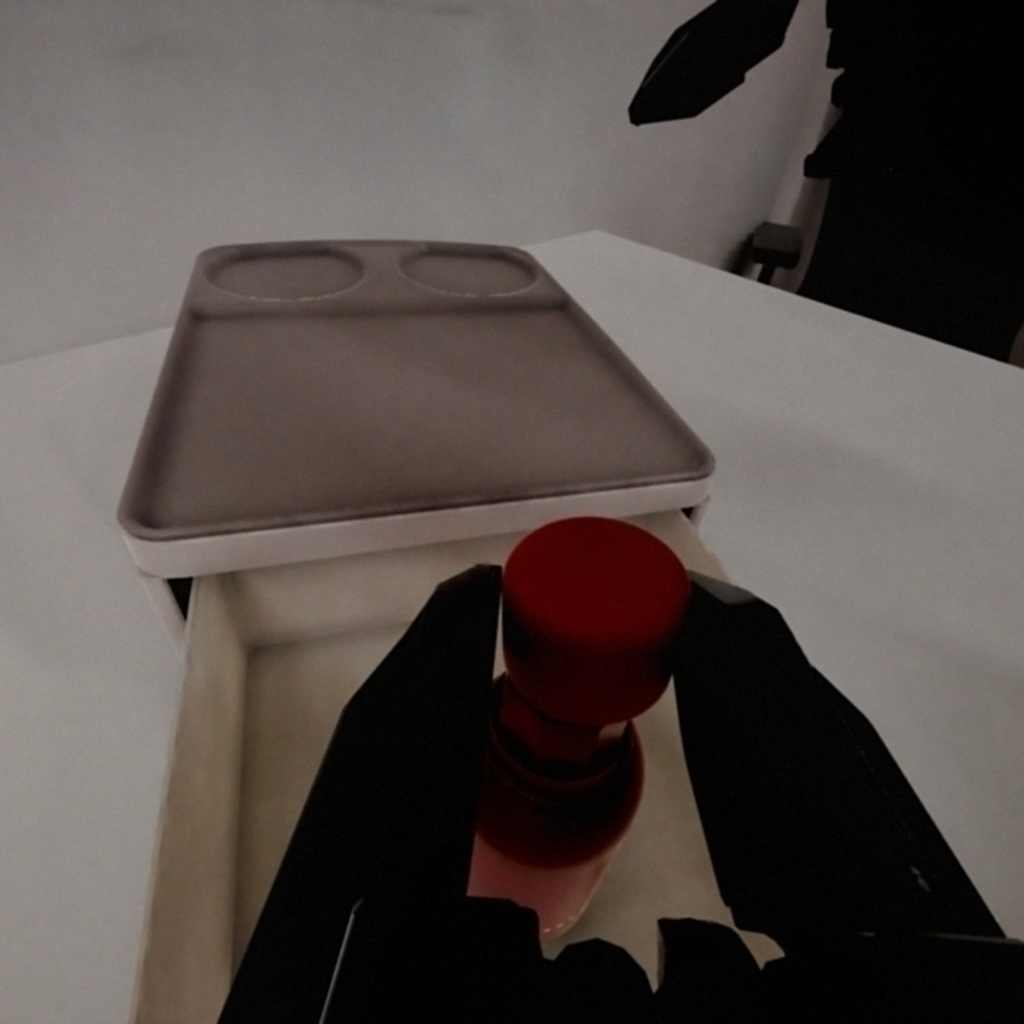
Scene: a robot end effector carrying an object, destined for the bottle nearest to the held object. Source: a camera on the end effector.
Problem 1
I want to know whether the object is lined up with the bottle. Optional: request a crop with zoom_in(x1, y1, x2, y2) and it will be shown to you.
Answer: zoom_in(460, 510, 710, 760)
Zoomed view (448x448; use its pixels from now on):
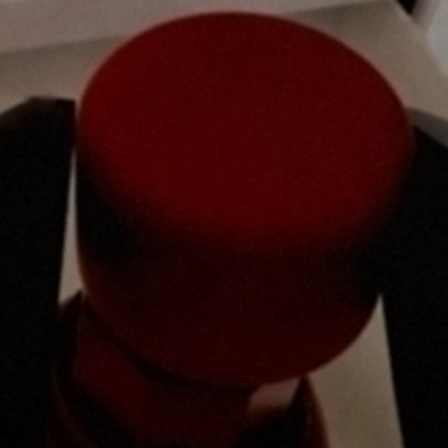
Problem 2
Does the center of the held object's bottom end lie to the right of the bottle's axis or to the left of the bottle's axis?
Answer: right
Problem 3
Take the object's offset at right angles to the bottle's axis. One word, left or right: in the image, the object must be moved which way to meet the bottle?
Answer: left
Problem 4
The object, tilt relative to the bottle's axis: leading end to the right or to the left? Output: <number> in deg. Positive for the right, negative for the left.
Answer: 5.1
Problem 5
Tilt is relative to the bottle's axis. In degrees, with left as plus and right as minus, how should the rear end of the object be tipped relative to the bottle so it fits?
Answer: -5.1°
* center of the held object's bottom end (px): [226, 249]
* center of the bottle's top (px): [202, 279]
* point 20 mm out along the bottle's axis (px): [237, 149]
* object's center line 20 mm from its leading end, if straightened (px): [265, 114]
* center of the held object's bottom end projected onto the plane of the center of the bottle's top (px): [221, 269]
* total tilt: 5.1°
